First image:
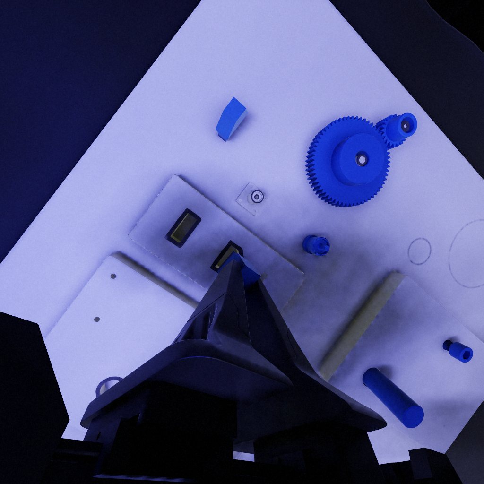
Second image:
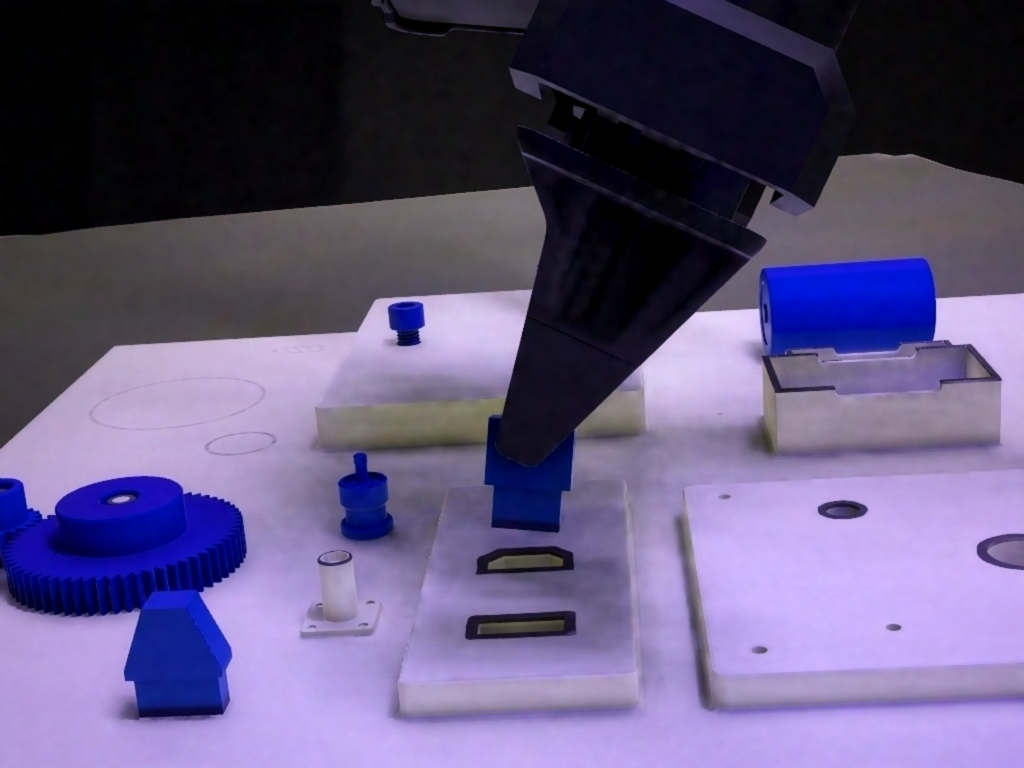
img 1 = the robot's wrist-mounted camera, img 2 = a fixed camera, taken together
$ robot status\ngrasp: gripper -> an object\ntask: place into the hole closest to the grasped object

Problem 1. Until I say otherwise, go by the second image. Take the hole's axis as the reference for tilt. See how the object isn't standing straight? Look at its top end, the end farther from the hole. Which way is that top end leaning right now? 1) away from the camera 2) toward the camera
1

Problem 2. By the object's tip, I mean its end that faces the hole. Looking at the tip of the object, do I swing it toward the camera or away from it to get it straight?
Away

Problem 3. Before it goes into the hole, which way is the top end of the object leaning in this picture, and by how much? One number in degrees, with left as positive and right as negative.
-8°

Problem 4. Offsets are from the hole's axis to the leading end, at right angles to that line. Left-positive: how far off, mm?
-0.7 mm

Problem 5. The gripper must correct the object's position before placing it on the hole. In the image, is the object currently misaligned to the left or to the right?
To the right
